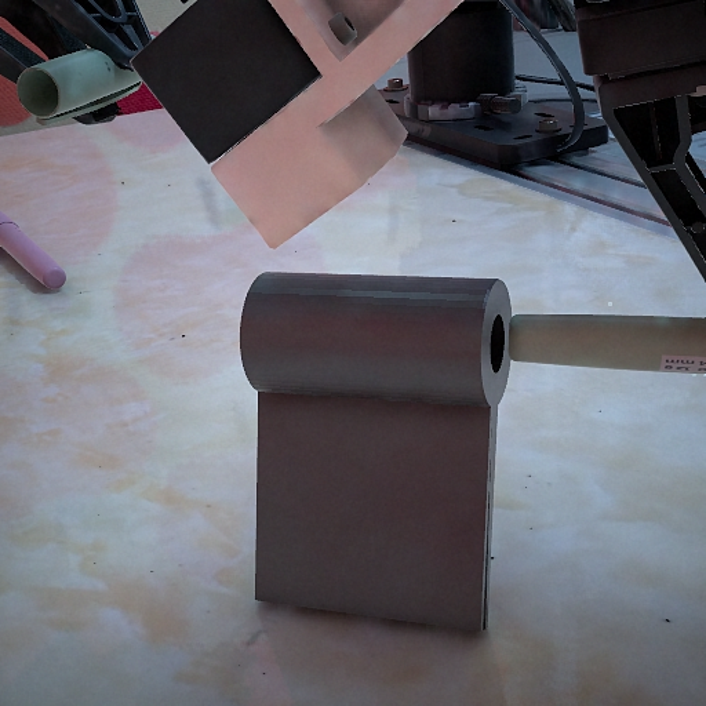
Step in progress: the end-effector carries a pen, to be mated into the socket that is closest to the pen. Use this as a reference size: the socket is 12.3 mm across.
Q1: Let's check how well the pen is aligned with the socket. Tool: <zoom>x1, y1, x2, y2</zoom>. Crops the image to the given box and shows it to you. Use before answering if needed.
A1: <zoom>396, 210, 706, 520</zoom>
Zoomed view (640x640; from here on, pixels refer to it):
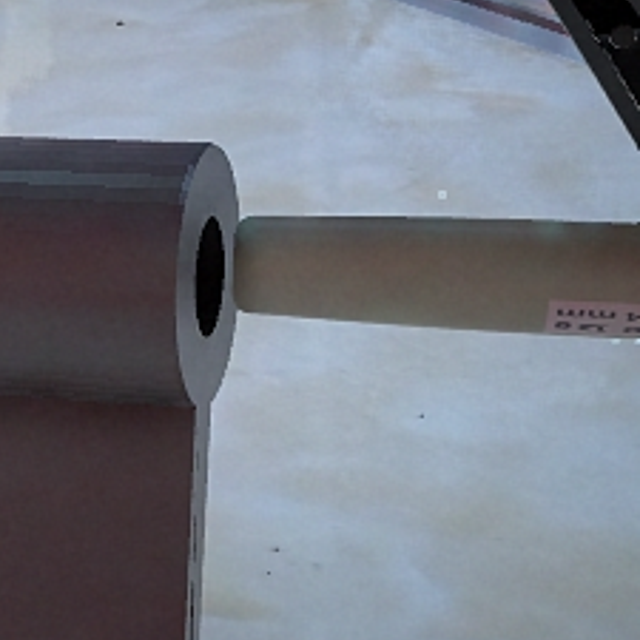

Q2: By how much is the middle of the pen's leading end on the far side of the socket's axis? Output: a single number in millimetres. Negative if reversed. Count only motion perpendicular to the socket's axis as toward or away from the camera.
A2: -2

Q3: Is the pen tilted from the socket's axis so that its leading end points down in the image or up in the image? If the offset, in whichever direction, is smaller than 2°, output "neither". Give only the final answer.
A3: neither

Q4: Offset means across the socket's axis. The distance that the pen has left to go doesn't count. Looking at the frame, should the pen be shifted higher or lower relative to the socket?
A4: Lower

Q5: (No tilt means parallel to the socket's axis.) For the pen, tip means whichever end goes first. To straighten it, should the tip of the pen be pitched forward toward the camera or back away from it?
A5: The tip should be pitched back away from the camera.

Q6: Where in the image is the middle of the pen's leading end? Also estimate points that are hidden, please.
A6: (233, 263)

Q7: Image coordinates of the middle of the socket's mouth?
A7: (209, 276)

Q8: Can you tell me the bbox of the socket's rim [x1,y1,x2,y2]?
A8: [194, 216, 224, 337]

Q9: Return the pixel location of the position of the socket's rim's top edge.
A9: (213, 216)

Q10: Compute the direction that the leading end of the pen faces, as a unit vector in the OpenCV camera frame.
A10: [-0.99, -0.05, 0.14]

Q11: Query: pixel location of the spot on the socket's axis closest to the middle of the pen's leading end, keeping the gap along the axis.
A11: (235, 278)

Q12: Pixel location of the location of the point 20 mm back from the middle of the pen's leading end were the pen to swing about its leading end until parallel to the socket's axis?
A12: (434, 273)

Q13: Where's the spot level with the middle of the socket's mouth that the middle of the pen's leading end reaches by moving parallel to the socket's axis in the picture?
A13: (207, 262)
